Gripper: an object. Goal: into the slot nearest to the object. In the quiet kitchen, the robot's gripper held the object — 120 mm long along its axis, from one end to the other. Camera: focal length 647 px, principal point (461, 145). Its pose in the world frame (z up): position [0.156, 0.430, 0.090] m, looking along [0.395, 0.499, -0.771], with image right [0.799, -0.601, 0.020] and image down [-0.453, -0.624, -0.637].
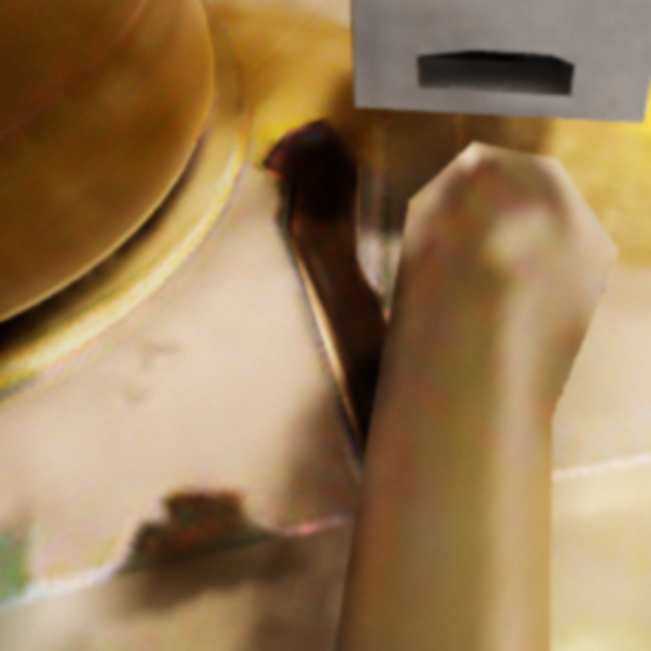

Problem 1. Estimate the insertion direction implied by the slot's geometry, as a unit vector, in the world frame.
[0.58, 0.72, -0.38]
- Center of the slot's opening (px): (495, 72)
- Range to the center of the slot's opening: 8.0 cm
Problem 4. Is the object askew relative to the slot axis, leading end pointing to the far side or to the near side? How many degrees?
Near side, 19 deg
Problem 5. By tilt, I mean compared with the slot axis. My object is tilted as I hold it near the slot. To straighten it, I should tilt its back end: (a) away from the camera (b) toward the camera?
b
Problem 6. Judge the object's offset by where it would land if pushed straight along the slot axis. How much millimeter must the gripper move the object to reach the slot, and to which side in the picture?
0.9 mm to the left
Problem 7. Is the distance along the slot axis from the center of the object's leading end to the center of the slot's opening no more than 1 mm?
No
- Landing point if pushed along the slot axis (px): (502, 65)
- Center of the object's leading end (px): (509, 153)
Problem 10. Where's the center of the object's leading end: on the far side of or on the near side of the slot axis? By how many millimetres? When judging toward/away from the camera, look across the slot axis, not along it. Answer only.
Near side, 0.8 mm
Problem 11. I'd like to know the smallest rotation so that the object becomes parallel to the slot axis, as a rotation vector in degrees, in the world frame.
[-14, 13, 2]
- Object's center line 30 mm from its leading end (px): (501, 522)
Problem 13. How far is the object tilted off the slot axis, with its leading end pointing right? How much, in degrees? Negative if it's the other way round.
4
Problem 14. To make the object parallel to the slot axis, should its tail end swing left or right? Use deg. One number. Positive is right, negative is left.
4
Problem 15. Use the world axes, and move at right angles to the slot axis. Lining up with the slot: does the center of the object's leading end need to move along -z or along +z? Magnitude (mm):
-z, 0.8 mm
